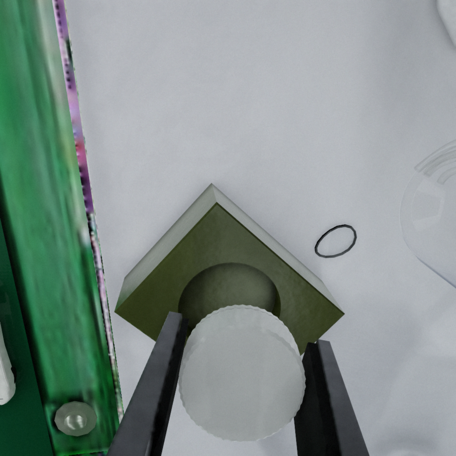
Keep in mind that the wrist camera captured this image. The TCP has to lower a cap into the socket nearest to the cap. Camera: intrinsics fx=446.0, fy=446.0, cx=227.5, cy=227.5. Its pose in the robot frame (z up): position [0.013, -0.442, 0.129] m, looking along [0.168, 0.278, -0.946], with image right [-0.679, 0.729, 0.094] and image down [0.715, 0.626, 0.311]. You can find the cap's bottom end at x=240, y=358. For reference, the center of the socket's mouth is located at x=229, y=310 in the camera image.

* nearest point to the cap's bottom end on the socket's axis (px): x=239, y=358
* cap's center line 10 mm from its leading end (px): x=241, y=372
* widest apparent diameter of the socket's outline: 104 px
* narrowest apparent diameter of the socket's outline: 91 px

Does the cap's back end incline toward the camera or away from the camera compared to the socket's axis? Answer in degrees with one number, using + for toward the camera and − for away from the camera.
10

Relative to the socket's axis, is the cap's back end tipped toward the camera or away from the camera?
toward
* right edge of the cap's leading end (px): x=296, y=348

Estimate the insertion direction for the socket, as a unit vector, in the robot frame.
[0.00, 0.00, -1.00]
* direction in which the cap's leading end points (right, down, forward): [0.01, -0.16, 0.99]
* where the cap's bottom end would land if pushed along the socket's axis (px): x=230, y=310

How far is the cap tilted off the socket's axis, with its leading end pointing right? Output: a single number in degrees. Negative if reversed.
4

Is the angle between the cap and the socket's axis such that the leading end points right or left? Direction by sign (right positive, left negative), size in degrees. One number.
4

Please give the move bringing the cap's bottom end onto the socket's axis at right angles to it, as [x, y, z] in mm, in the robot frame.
[0.3, -0.3, 0.0]
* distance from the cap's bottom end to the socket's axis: 0.4 mm
